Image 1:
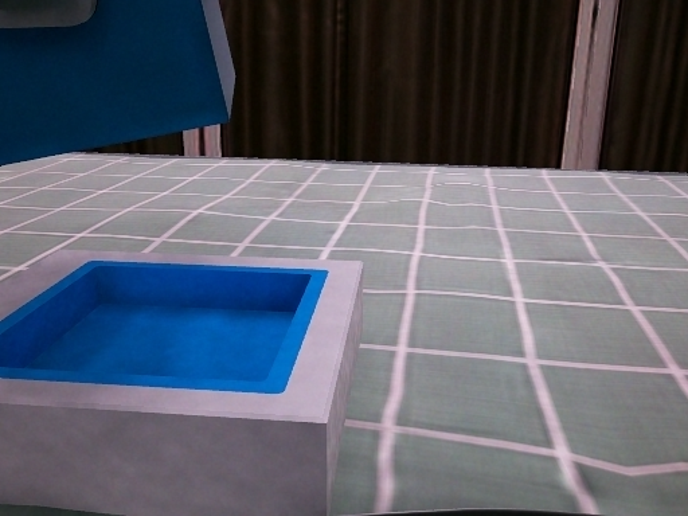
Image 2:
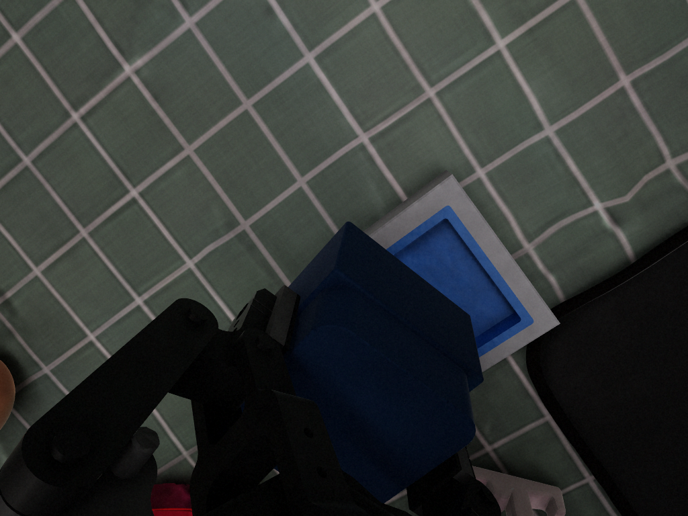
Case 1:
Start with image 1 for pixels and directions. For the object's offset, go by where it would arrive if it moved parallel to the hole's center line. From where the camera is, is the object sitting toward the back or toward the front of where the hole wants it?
back
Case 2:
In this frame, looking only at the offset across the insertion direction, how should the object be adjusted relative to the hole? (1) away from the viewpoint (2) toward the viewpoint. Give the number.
2
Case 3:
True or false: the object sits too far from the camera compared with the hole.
True
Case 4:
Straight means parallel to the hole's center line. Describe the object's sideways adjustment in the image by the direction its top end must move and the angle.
Right, 12°
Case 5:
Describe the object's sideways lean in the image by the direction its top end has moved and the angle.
Left, 12°
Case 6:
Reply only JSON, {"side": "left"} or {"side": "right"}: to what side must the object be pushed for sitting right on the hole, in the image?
{"side": "right"}
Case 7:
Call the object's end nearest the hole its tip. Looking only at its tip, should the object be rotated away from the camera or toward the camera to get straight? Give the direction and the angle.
Toward the camera, 4°
